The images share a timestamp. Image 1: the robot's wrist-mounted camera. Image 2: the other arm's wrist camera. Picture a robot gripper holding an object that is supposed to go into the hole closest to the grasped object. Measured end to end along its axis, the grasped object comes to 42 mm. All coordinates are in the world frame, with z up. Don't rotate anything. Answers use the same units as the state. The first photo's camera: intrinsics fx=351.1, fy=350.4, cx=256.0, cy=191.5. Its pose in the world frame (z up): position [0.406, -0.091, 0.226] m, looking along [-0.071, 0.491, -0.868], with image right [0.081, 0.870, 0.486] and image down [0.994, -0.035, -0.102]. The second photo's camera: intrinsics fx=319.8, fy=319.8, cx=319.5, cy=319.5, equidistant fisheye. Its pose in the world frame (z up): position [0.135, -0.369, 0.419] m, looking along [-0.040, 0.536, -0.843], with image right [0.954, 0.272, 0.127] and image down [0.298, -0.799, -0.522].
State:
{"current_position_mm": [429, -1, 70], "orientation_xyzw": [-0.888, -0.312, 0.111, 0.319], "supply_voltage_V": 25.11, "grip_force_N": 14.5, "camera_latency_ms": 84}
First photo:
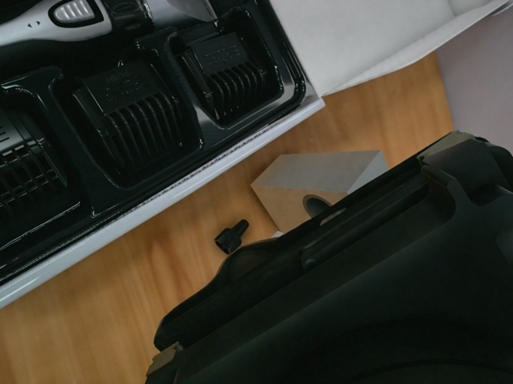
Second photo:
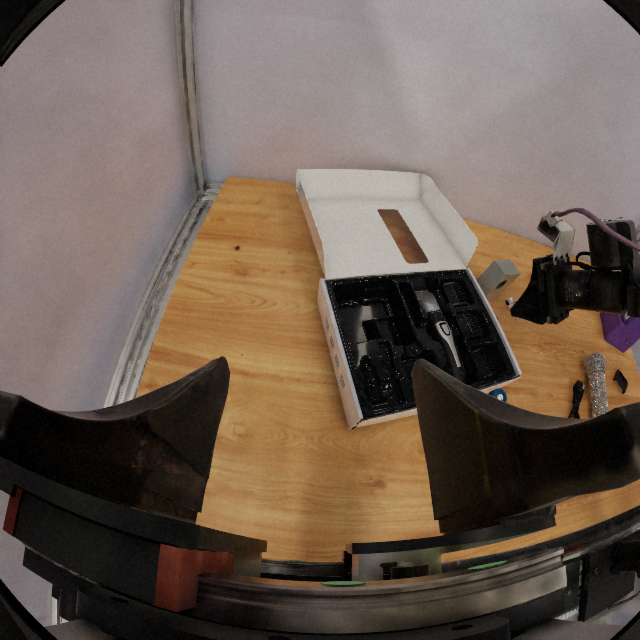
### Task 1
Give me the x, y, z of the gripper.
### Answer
[429, -1, 70]
